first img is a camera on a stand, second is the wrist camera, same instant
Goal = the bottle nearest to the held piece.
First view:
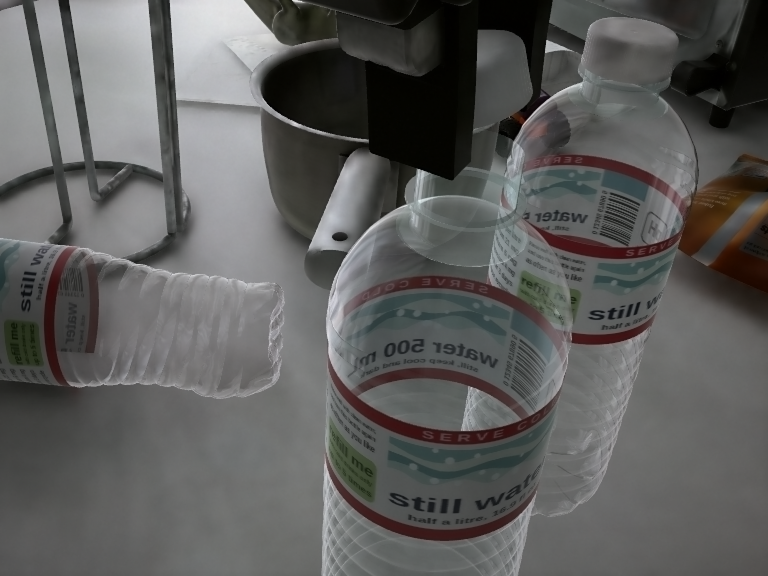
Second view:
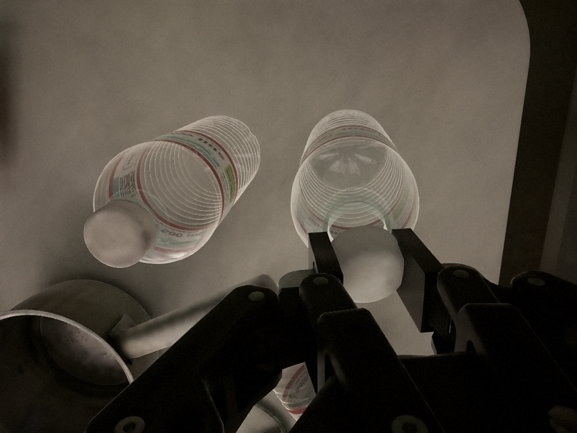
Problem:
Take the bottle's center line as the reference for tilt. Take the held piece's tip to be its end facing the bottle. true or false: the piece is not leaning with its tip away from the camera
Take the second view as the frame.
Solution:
true
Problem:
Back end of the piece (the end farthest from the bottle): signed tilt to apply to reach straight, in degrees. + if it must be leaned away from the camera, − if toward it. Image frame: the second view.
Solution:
-16°
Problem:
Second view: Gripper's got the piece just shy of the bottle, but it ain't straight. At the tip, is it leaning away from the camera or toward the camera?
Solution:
Toward
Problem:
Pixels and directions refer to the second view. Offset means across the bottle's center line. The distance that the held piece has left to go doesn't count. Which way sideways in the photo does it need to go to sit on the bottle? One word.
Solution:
left
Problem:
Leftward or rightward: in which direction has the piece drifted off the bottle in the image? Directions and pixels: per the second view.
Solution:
Rightward
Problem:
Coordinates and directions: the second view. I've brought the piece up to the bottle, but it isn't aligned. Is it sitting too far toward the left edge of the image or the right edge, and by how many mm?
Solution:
The right edge, 0.7 mm
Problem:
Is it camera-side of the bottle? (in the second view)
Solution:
No.
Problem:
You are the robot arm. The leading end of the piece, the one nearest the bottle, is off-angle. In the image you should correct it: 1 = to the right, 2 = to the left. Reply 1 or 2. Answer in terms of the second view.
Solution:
1
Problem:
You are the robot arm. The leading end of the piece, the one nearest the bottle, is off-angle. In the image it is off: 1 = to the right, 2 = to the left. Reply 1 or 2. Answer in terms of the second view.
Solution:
2
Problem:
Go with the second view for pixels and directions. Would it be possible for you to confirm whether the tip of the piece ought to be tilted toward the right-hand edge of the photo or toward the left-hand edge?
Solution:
It ought to be tilted toward the right-hand edge.
